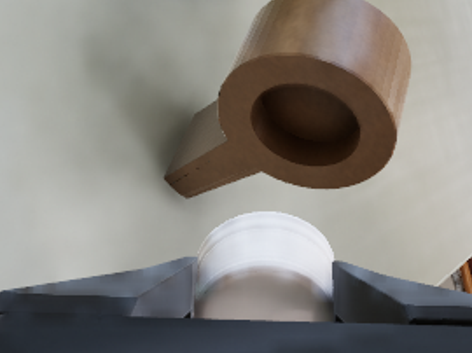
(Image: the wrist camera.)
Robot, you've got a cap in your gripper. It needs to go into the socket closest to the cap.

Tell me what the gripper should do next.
Swing the cap's tail end 10.8° left and 16.9° away from the camera, pivoting on its leading end. Move the cap 1.9 mm left and 10.1 mm away from the camera. Then slide it straight in.
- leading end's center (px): (265, 267)
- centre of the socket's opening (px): (304, 126)
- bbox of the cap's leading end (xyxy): [196, 210, 334, 320]
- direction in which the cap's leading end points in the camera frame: [-0.05, -0.43, 0.90]
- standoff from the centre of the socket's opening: 55.8 mm
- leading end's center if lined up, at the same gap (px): (249, 288)
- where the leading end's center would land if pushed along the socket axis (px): (319, 104)
